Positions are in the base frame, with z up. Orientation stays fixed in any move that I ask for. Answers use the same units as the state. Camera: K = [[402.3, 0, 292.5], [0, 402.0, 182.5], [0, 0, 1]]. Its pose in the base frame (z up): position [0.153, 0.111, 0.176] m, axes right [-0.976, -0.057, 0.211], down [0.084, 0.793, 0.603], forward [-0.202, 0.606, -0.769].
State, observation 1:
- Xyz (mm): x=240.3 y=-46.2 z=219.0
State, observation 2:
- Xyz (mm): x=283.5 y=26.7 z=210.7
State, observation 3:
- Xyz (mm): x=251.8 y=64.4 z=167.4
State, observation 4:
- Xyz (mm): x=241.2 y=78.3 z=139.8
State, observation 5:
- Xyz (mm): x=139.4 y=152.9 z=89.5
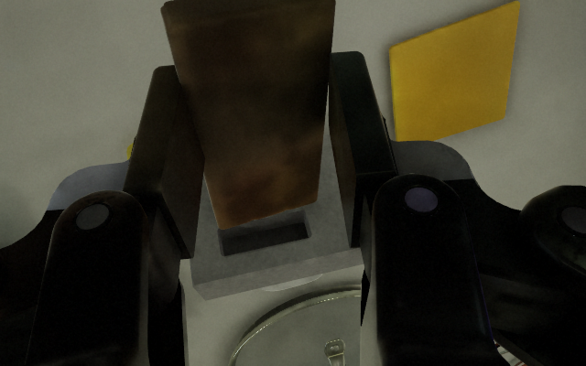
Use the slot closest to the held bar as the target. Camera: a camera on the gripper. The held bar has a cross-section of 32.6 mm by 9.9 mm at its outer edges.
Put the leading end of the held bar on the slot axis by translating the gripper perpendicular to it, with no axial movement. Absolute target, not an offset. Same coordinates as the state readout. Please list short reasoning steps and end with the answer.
Now at x=139.4 y=152.9 z=89.5
Move by x=1.7 y=0.3 z=0.2
x: 139.4 + 1.7 = 141.1
y: 152.9 + 0.3 = 153.2
z: 89.5 + 0.2 = 89.7
Final answer: x=141.1 y=153.2 z=89.7
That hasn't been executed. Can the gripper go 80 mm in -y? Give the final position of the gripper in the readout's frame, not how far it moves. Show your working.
Now at x=139.4 y=152.9 z=89.5
Move by x=0.0 y=-80.0 z=0.0
x: 139.4 + 0.0 = 139.4
y: 152.9 - 80.0 = 72.9
z: 89.5 + 0.0 = 89.5
Final answer: x=139.4 y=72.9 z=89.5
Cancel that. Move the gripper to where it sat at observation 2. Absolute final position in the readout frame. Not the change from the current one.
x=283.5 y=26.7 z=210.7
